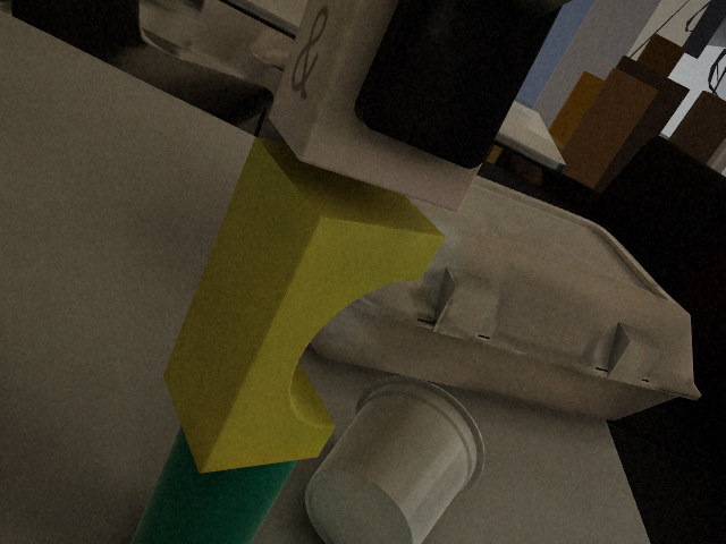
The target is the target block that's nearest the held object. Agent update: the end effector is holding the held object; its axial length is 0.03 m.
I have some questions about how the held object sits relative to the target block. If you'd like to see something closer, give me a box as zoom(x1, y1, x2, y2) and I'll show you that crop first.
zoom(140, 0, 500, 360)
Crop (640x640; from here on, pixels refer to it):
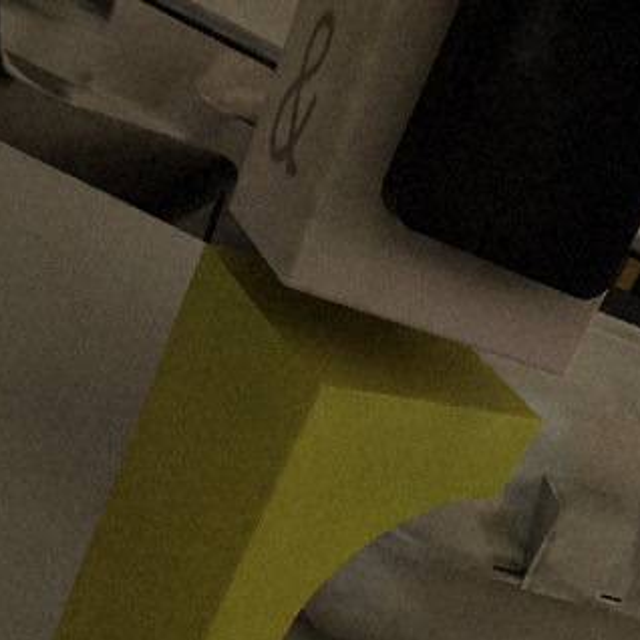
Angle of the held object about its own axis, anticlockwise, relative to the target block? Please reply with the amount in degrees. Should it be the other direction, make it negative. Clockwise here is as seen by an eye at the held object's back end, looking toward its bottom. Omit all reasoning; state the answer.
-17
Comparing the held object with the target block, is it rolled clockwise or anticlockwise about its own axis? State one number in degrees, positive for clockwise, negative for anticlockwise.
17
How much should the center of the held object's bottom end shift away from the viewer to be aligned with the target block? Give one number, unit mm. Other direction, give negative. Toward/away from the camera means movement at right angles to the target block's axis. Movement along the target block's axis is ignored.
-0.2
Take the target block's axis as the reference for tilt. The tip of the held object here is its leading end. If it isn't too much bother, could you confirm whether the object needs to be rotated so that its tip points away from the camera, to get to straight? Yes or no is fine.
Yes
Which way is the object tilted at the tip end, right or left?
Right
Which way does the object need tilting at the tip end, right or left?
Left
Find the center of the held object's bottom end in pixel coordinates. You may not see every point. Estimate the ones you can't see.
(387, 290)
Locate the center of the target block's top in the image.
(373, 330)
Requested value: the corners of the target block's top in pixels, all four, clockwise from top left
(202, 238), (413, 290), (546, 422), (319, 385)
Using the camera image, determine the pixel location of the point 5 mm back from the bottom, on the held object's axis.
(405, 244)
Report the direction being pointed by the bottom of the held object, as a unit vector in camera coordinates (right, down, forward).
[-0.37, 0.87, 0.31]
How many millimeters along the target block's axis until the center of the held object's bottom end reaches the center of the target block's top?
4.4 mm
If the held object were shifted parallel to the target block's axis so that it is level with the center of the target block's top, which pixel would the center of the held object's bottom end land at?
(369, 327)
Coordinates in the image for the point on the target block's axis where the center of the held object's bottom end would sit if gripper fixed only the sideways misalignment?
(391, 293)
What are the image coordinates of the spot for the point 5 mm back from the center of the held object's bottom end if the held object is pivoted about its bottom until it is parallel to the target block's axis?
(407, 246)
